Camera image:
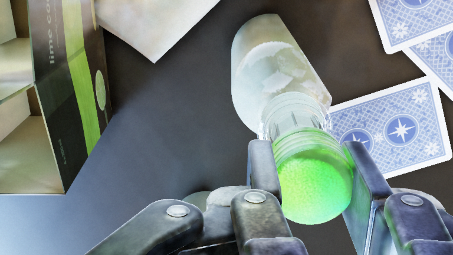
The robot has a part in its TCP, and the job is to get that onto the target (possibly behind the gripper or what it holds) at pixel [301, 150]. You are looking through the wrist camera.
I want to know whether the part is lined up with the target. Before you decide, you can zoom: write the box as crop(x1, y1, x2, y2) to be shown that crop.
crop(240, 110, 360, 230)
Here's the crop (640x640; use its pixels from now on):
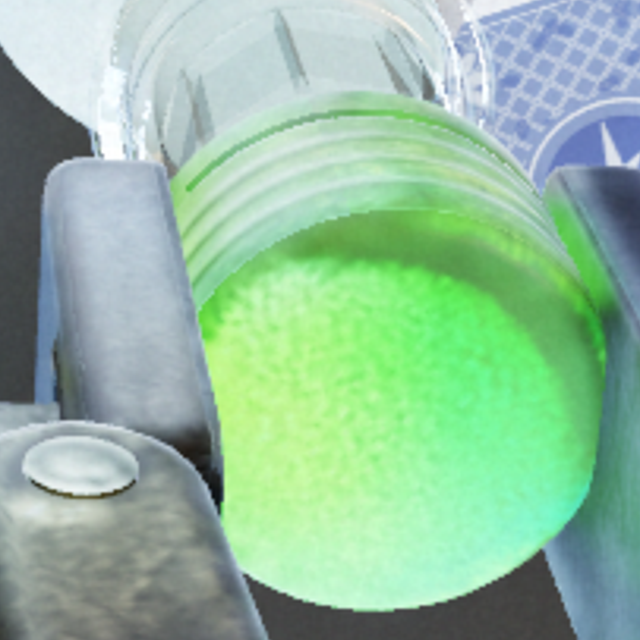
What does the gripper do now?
Move the part 2 mm to the far side. Then push it straight on.
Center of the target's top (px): (327, 218)
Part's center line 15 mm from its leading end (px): (382, 399)
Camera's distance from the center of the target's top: 18.5 cm
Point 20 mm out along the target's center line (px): (371, 351)
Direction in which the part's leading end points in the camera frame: [-0.01, -0.36, 0.93]
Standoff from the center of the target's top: 15 mm
